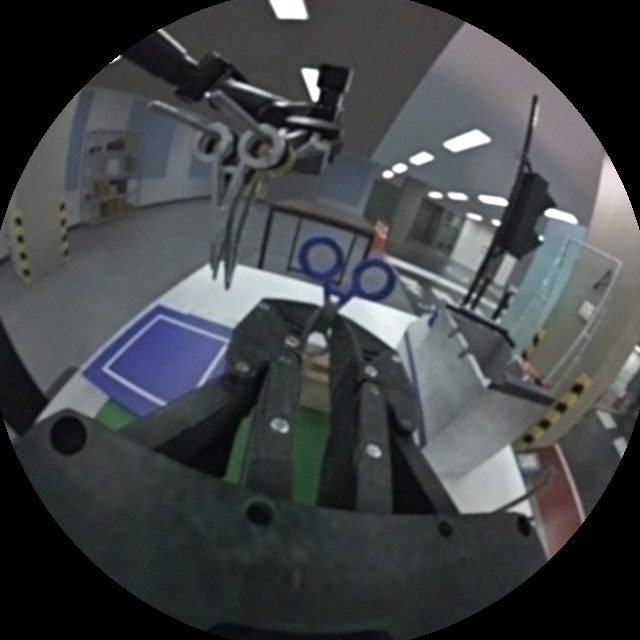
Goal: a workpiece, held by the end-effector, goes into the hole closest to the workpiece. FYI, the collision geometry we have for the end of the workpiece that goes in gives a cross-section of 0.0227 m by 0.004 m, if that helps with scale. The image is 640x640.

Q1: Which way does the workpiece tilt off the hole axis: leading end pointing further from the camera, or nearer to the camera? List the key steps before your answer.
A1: Leading end at (309, 355)
50 mm back along its center line: (336, 295)
If it were straight, that would be at (328, 295)
The difference has a component of 2.7 px further from the camera
At about 0.69 px/mm, that's 2.7 / 0.69 = 3.9 mm
Its back end leans asin(3.9 / 50) = 4° that way, so its leading end points nearer to the camera
=> nearer

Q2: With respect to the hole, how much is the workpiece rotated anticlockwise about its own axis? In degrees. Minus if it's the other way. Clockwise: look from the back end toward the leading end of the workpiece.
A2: 0

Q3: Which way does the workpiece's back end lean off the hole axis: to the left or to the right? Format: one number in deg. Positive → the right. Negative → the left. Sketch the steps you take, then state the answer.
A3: Leading end at (309, 355)
50 mm back along its center line: (336, 295)
If it were straight, that would be at (328, 295)
The difference has a component of 7.0 px to the right
At about 1.63 px/mm, that's 7.0 / 1.63 = 4.3 mm
Its back end leans asin(4.3 / 50) = 5° that way, so its leading end points to the left
=> 5

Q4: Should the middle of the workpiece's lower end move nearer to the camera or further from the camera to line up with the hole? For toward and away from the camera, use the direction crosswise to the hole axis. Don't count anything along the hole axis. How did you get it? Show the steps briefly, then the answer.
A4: Leading end at (309, 355), hole at (329, 371)
Gap along the axis ≈ 3.7 mm
Pushed straight in, it lands at (308, 359)
Its miss has a component of 4.0 px further from the camera
Scale that way ≈ 0.92 px/mm
Offset = 4.0 / 0.92 = 4.3 mm
=> nearer

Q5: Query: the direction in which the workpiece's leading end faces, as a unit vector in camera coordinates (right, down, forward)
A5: [-0.36, 0.81, 0.46]

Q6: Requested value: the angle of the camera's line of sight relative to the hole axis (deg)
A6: 47°

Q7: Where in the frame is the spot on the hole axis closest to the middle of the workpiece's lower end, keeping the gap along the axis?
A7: (331, 367)
